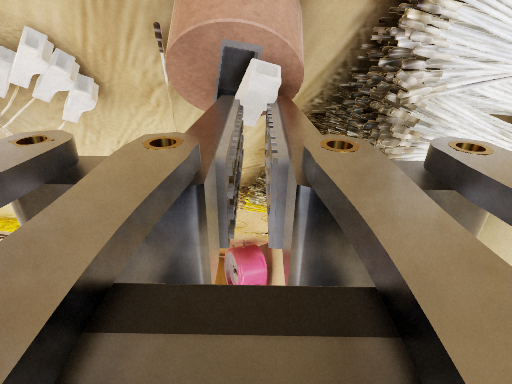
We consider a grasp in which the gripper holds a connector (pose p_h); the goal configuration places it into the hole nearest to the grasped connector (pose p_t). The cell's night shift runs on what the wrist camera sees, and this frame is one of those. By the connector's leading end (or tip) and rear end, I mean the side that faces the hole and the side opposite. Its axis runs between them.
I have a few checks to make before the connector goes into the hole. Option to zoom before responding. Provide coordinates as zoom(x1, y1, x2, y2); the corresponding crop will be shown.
zoom(190, 30, 320, 160)
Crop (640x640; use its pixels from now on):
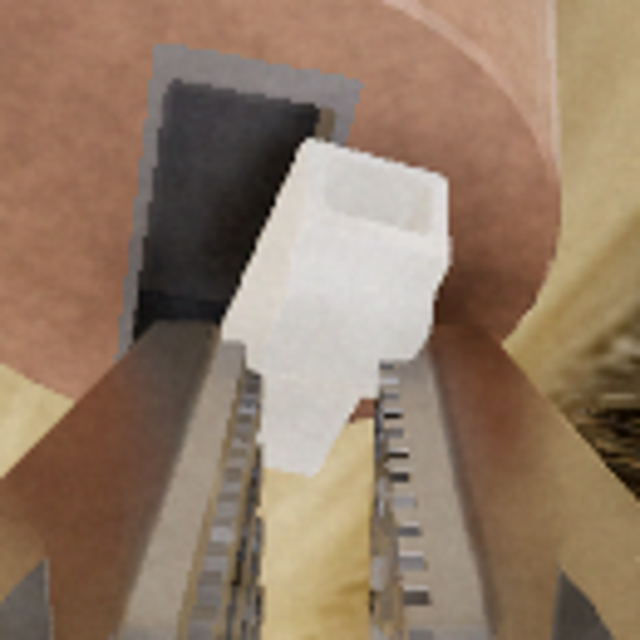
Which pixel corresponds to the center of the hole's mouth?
(222, 246)
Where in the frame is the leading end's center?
(311, 287)
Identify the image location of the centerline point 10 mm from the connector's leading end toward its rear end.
(308, 405)
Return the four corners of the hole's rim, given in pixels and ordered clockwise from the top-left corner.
(166, 78), (339, 109), (264, 375), (129, 354)
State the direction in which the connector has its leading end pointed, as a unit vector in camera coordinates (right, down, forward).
[0.02, -0.93, 0.35]
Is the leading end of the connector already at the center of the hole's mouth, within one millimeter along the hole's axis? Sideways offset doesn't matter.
yes
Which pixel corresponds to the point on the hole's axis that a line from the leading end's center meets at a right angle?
(221, 253)
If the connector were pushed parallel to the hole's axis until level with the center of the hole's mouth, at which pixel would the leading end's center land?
(311, 280)
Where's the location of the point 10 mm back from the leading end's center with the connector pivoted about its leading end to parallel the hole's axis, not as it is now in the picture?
(306, 406)
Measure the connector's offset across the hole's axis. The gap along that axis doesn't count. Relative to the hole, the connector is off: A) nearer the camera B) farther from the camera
B
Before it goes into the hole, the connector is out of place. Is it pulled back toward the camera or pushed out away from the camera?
Pushed out
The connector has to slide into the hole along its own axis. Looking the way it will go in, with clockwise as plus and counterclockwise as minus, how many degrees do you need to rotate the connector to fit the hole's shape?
-7°
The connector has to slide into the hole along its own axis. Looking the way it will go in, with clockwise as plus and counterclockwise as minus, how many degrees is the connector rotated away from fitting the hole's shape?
+7°
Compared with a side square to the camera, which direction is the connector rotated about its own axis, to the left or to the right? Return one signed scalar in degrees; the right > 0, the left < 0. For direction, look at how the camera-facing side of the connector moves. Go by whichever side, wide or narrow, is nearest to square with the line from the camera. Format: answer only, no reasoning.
18
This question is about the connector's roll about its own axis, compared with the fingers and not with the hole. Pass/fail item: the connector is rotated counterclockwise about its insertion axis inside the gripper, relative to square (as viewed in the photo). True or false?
False
